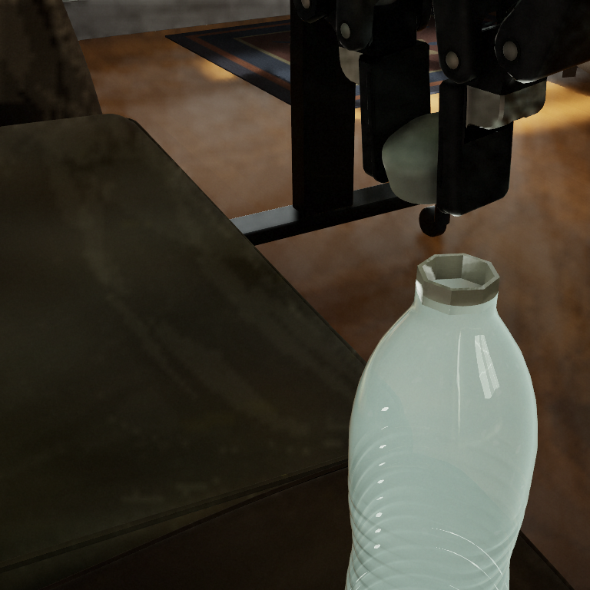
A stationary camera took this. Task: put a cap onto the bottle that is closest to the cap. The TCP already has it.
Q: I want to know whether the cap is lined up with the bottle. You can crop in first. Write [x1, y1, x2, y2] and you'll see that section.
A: [320, 80, 580, 340]
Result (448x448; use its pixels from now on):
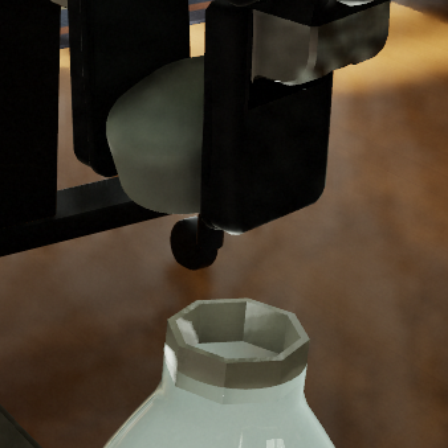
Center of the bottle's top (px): [237, 328]
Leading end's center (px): [204, 159]
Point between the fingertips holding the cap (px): [195, 180]
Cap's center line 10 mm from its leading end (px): [192, 111]
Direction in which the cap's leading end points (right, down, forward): [0.32, 0.69, 0.65]
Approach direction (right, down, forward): [0.01, 0.87, 0.50]
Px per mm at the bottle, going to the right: 5.8
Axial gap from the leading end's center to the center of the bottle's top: 28.2 mm
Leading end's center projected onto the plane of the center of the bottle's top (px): [193, 305]
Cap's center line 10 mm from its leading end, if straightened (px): [209, 103]
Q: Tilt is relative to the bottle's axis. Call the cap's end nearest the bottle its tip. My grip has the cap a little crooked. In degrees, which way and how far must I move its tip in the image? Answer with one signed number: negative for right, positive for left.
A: 14.9°
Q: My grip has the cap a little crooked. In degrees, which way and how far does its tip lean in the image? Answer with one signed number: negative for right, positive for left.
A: -14.9°
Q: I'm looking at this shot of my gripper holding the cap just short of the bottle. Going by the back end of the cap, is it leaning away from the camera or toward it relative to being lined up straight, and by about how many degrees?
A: Toward the camera, 16.2°
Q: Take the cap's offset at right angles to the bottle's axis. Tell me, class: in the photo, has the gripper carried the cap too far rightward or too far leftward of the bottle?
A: It has carried it too far leftward.
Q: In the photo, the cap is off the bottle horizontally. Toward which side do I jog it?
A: The right side
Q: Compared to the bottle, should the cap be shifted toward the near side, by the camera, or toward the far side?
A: Toward the near side, 7.6 mm.
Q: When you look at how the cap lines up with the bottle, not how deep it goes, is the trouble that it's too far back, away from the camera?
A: Yes
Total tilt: 21.9 degrees
